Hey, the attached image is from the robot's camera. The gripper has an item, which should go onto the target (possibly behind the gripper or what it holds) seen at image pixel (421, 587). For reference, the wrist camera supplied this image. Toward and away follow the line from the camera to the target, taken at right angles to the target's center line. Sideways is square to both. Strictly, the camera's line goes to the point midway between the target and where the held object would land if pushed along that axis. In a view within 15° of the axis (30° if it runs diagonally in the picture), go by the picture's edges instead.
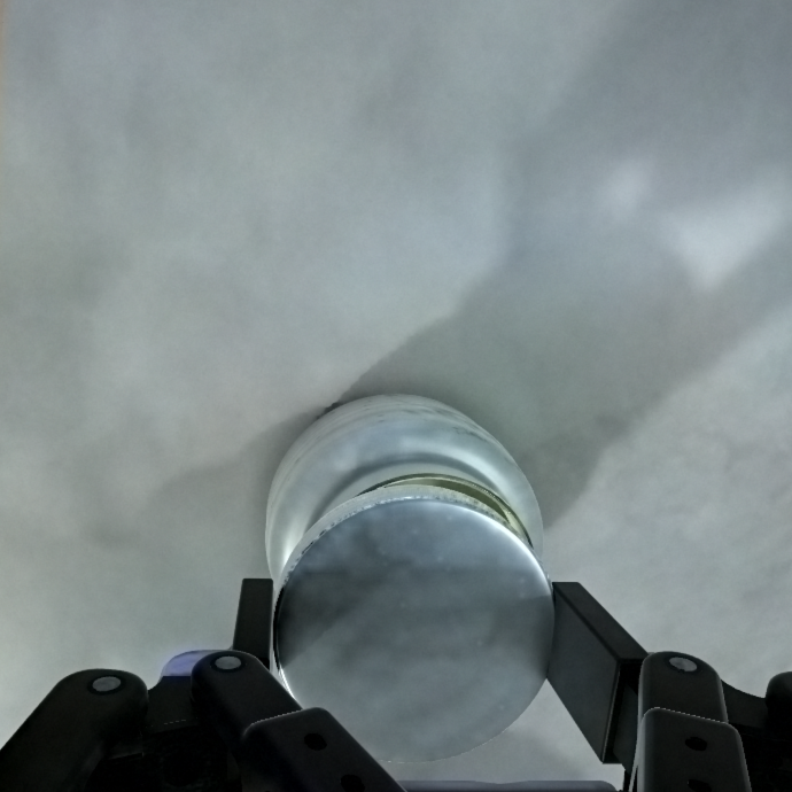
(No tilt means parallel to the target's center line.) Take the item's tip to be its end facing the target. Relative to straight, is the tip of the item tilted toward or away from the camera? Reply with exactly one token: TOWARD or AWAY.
AWAY
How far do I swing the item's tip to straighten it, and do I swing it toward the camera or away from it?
4°, toward the camera
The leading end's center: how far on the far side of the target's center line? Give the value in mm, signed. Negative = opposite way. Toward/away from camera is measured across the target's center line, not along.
0.2
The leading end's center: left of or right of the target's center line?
Left
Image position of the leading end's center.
[408, 616]
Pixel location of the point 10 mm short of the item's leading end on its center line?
[414, 632]
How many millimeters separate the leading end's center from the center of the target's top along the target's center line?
11.6 mm
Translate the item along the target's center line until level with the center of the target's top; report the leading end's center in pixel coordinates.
[401, 596]
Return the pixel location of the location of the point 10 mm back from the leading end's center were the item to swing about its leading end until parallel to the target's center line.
[415, 635]
